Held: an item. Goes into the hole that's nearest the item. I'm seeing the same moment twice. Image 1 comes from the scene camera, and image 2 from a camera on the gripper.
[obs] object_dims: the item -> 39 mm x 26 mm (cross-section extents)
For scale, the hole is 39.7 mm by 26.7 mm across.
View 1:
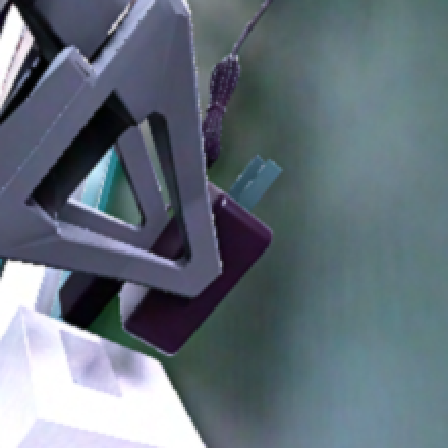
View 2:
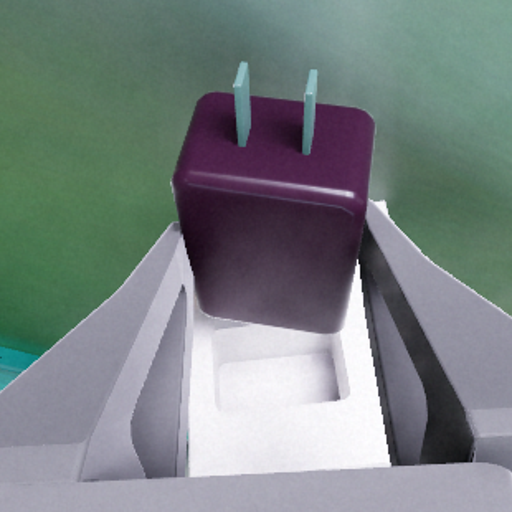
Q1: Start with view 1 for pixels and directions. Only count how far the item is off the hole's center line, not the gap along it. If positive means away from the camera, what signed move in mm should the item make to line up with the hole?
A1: -5 mm
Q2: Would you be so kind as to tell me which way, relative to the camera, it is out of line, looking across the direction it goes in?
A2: Away from the camera
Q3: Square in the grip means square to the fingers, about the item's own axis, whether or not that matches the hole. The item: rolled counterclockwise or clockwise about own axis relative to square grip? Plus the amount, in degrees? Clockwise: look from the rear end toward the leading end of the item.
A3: Clockwise, 12°
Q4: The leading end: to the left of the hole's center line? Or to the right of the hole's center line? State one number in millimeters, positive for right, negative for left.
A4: 9
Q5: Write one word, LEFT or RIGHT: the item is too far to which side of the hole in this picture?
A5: RIGHT
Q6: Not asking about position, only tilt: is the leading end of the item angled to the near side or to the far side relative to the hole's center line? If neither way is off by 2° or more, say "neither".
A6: neither
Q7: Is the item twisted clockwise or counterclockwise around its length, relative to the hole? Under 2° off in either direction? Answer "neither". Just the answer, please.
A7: Clockwise
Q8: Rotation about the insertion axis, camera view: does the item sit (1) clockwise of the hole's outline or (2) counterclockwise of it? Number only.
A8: 1
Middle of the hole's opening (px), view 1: (90, 362)
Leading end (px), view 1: (142, 326)
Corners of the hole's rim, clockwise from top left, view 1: (58, 328), (103, 345), (124, 399), (73, 383)
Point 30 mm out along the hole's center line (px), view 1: (126, 311)
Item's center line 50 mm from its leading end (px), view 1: (218, 227)
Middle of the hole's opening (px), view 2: (279, 363)
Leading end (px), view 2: (277, 287)
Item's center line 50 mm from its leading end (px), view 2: (276, 170)
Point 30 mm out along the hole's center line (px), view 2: (277, 318)
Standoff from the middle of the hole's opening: 27 mm
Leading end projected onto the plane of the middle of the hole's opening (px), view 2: (278, 331)
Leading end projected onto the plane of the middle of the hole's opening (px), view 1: (108, 370)
